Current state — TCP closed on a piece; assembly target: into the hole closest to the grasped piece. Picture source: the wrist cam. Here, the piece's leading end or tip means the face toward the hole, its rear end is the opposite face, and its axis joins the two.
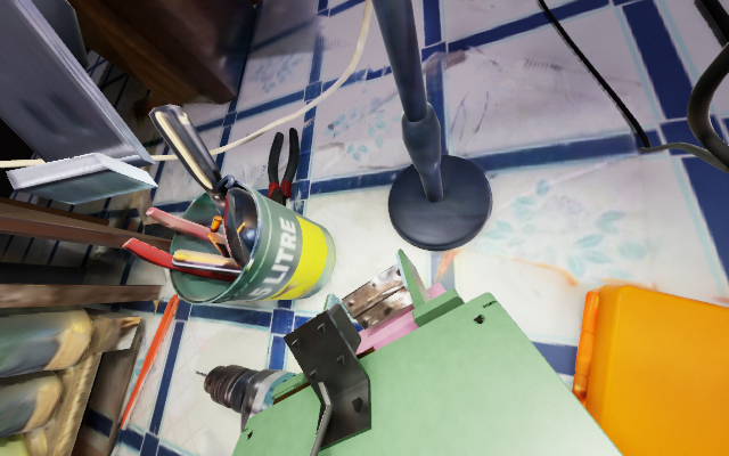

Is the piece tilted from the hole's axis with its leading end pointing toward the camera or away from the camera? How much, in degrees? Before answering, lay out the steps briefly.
If it were straight, the piece would be seen about 62° from end-on
It's seen about 63° from end-on
Its rear end leans 63 - 62 = 1° away from the camera, so its leading end points toward the camera
So: Toward, 1 degree
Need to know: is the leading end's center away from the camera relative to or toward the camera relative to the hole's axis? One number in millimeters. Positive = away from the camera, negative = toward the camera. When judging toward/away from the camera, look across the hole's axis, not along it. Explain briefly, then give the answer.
Leading end at [394, 313], hole at [398, 317]
Gap along the axis ≈ 9.5 mm
Pushed straight in, it lands at [400, 320]
Its miss has a component of 4.3 px toward the camera
Scale that way ≈ 0.56 px/mm
Offset = 4.3 / 0.56 = 7.7 mm
So: -7.7
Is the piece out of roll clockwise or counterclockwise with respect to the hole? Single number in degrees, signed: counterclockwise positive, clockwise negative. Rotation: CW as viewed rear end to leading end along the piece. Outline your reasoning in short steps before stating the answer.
Across its leading end, its midline runs from [364, 329] to [427, 295]
Matched to the hole, that would run from [364, 331] to [427, 293]
So it's rolled about 4° clockwise
So: -4
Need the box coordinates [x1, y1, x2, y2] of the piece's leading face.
[364, 295, 427, 329]
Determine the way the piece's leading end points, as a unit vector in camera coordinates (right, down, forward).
[0.58, 0.81, 0.09]
